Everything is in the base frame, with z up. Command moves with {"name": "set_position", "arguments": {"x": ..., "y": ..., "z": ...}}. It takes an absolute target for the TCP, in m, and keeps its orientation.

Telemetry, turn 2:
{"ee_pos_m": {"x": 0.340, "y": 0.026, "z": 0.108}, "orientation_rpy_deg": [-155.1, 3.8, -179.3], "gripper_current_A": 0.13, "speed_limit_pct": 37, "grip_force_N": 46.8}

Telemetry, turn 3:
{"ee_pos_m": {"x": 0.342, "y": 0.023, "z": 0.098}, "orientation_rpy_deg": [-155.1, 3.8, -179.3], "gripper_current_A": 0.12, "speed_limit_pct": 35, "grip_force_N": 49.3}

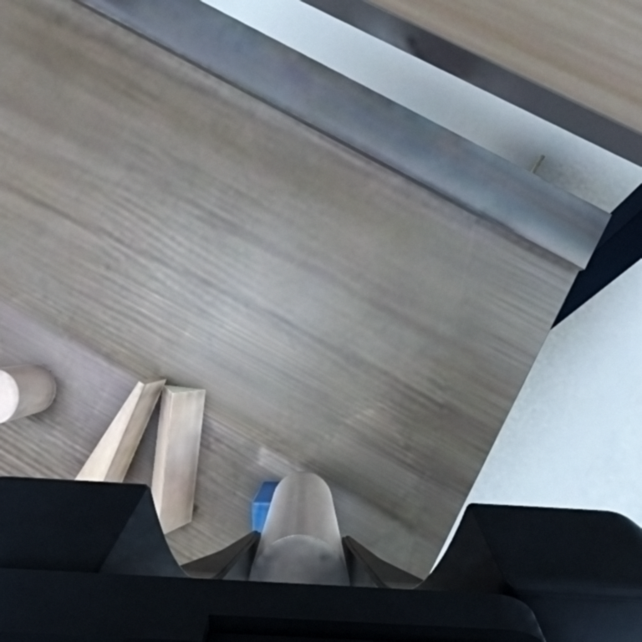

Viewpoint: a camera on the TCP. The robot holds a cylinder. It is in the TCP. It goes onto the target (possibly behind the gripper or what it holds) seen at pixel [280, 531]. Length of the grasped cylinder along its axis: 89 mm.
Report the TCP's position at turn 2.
{"x": 0.340, "y": 0.026, "z": 0.108}

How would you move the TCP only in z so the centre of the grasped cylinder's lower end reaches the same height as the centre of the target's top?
{"name": "set_position", "arguments": {"x": 0.342, "y": 0.023, "z": 0.093}}

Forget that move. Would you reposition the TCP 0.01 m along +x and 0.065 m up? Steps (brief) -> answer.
Now at {"x": 0.342, "y": 0.023, "z": 0.098}
Move by {"x": 0.010, "y": 0.000, "z": 0.065}
x: 0.342 + 0.010 = 0.352
y: 0.023 + 0.000 = 0.023
z: 0.098 + 0.065 = 0.163
So: {"name": "set_position", "arguments": {"x": 0.352, "y": 0.023, "z": 0.163}}
